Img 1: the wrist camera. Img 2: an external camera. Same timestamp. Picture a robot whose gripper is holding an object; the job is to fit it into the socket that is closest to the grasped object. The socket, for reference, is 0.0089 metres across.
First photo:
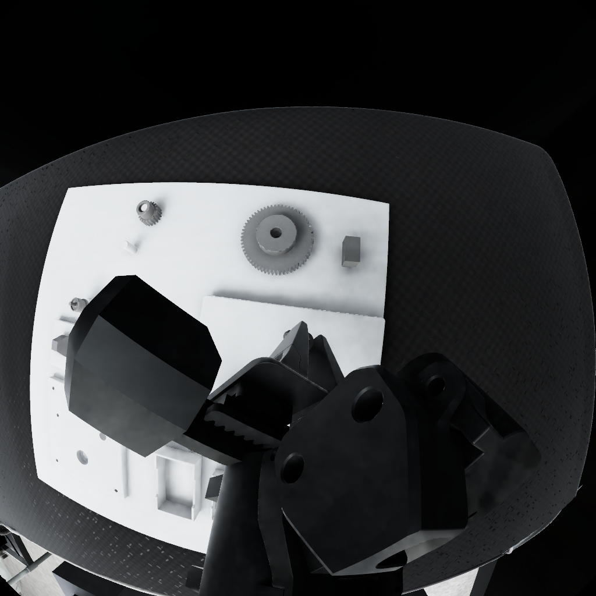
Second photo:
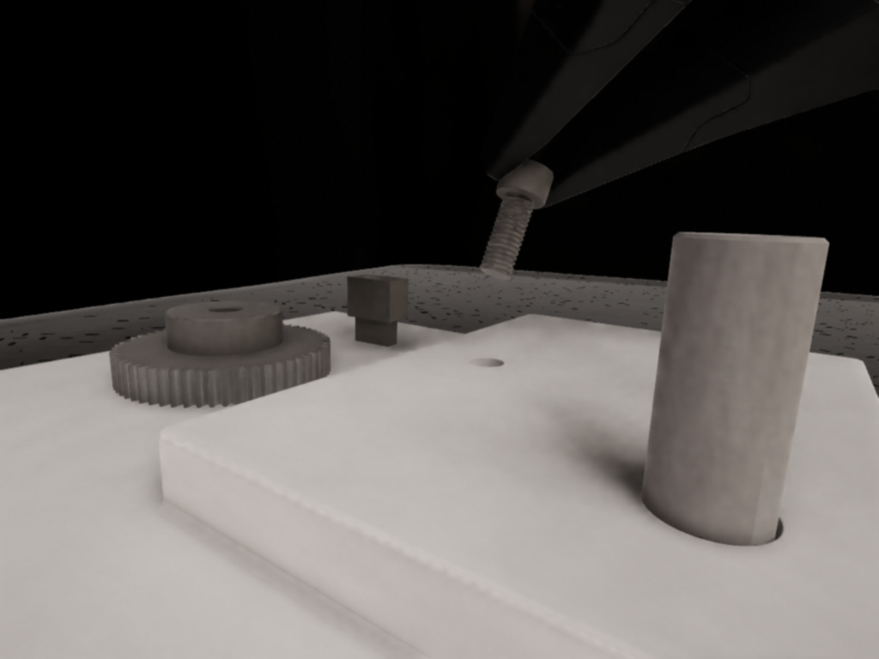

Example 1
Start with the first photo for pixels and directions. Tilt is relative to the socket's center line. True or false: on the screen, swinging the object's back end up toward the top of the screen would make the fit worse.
False

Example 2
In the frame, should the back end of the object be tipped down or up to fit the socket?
up

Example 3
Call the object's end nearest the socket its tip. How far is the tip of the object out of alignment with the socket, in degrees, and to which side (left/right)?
22 degrees, left

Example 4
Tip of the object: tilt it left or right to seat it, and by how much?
Right by 22°

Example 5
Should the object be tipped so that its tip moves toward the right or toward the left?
Its tip should move toward the right.

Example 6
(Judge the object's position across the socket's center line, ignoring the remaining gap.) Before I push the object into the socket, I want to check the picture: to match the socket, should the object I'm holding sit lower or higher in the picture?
higher
